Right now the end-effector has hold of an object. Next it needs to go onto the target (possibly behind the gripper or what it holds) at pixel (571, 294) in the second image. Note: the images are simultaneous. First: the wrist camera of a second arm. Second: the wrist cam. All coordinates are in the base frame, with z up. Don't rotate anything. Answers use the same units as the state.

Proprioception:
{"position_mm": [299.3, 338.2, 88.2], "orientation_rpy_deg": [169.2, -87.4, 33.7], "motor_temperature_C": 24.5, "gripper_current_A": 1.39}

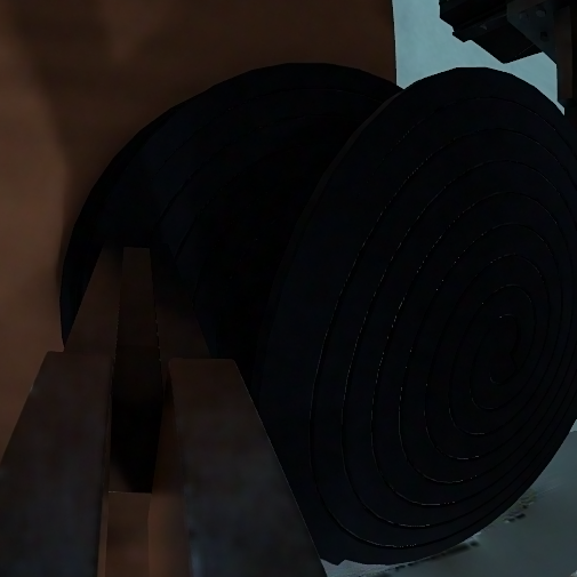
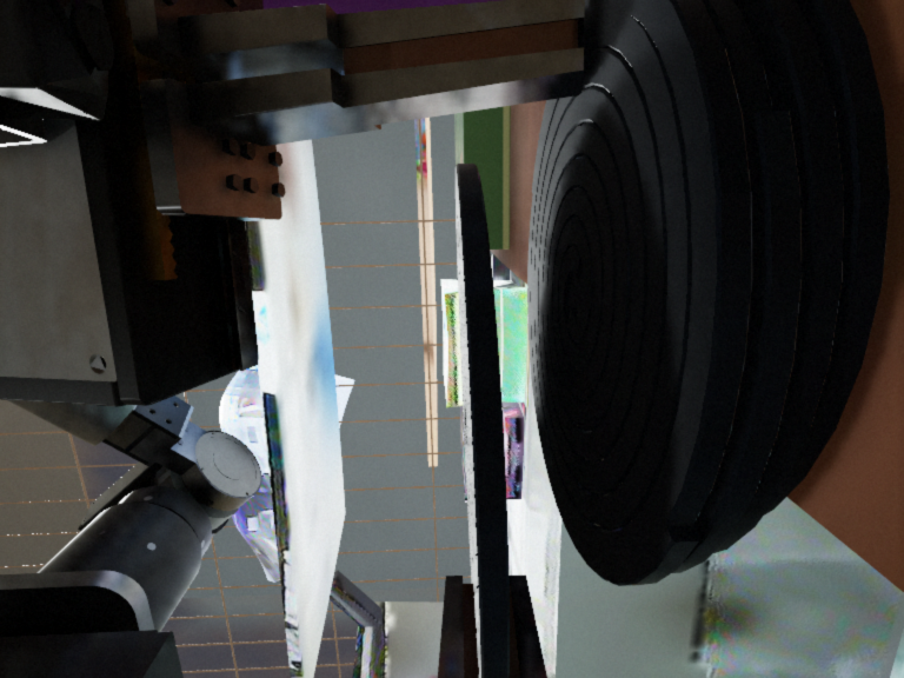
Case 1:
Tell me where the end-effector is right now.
[299.3, 338.2, 88.2]
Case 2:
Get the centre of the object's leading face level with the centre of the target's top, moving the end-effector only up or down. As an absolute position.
[299.3, 338.2, 67.7]
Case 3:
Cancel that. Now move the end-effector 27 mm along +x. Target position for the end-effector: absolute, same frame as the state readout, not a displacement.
[326.3, 338.2, 88.2]
